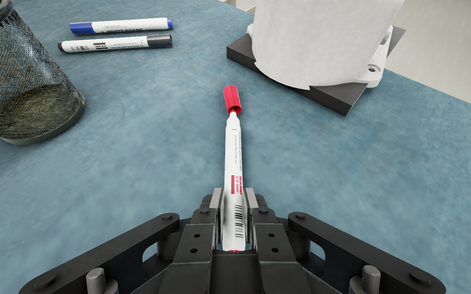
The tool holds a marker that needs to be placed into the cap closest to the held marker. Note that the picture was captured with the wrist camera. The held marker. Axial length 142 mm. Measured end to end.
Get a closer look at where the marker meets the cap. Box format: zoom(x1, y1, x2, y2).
zoom(180, 60, 280, 160)
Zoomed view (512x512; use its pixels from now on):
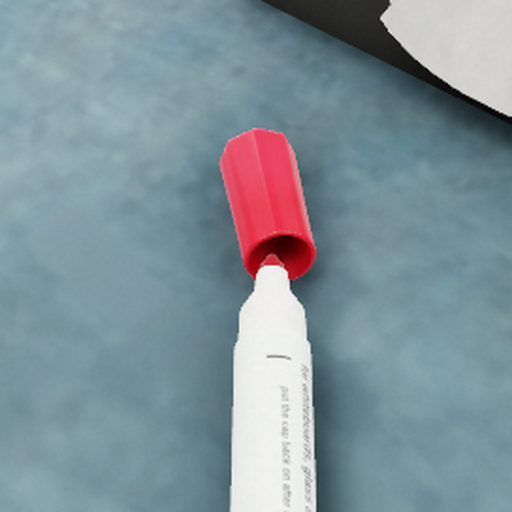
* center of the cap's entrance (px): (280, 258)
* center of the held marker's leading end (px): (272, 256)
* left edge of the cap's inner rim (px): (248, 266)
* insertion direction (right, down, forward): [-0.17, -0.81, 0.56]
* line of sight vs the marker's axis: 43°
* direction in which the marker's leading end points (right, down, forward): [-0.01, -0.80, 0.61]
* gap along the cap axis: 1.4 mm
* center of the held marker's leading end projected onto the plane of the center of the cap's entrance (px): (270, 251)
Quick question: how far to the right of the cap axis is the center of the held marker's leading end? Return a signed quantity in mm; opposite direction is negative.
-1.5
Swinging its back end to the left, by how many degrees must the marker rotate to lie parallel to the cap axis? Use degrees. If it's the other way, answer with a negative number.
-8
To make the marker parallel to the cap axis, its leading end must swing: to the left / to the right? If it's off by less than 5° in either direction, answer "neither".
left
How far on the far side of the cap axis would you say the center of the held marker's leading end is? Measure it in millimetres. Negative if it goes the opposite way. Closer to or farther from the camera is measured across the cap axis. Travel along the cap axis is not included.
-2.7
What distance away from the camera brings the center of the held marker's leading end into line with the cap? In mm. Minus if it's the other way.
+2.7
